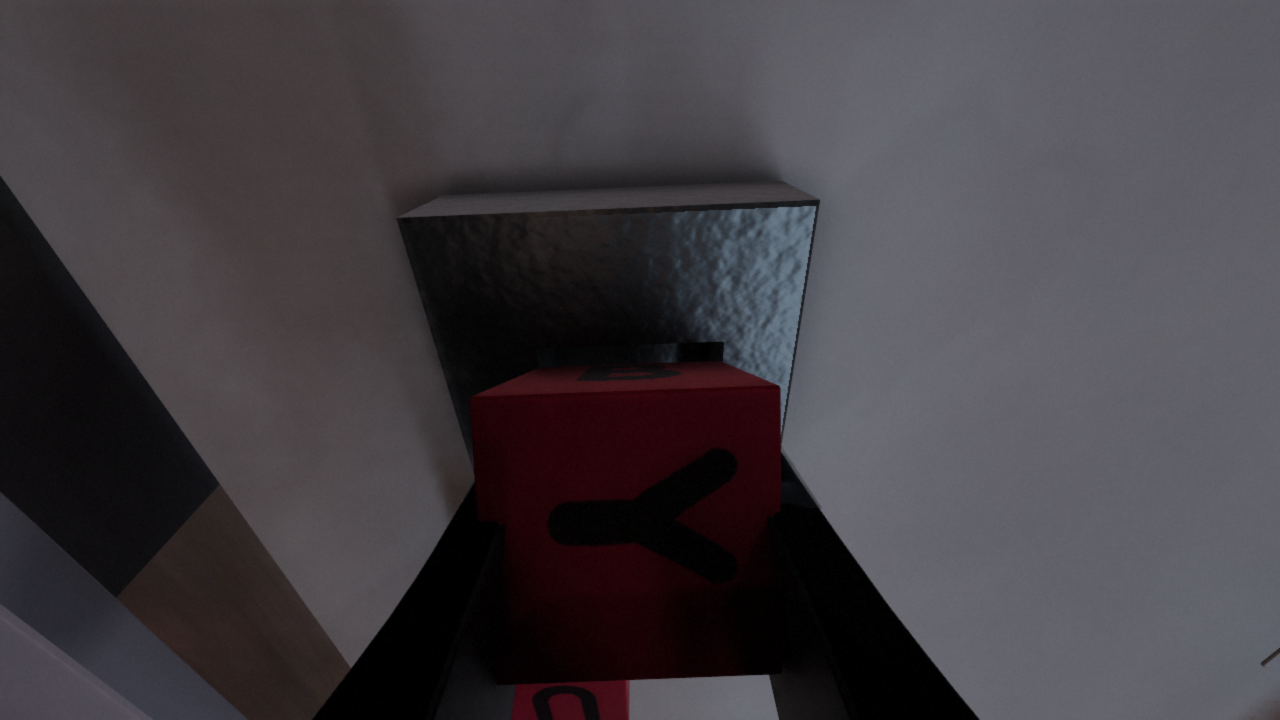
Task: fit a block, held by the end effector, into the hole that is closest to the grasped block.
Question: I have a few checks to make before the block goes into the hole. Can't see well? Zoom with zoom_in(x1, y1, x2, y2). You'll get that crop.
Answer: zoom_in(330, 150, 900, 720)
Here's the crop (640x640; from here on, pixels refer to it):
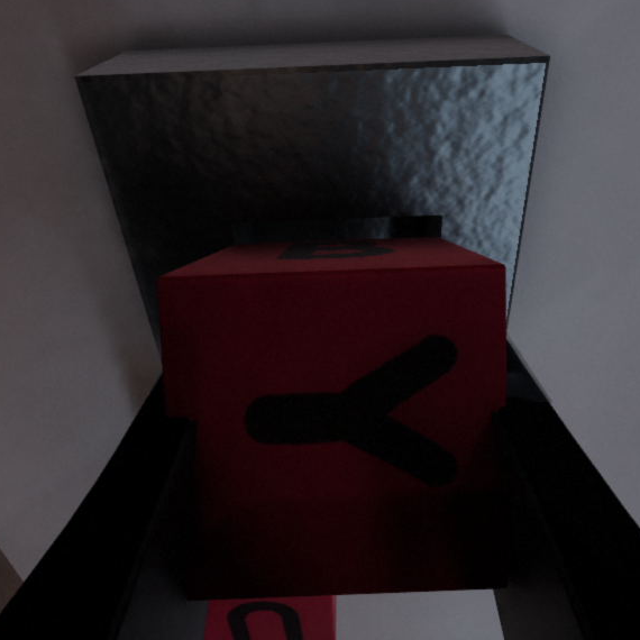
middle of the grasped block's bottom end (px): (340, 339)
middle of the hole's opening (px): (341, 302)
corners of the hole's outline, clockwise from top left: (230, 223), (442, 214), (432, 368), (257, 375)
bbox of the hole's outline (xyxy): [230, 214, 442, 375]
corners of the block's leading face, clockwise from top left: (234, 243), (439, 236), (443, 431), (245, 439)
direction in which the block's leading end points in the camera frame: [-0.01, -0.08, 1.00]
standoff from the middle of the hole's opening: 11.5 mm
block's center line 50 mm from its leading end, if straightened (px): (342, 549)
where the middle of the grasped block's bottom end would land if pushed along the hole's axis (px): (340, 310)

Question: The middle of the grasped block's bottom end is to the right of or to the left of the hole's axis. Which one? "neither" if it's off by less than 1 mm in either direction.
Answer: neither

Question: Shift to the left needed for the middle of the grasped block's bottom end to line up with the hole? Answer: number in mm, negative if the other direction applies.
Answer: -0.2

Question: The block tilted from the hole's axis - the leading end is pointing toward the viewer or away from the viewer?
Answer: away

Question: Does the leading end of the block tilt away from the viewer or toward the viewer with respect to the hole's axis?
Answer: away

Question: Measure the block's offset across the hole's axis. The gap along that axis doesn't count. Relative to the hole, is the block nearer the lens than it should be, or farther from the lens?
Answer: Farther

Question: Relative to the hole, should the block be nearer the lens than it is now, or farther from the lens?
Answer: Nearer
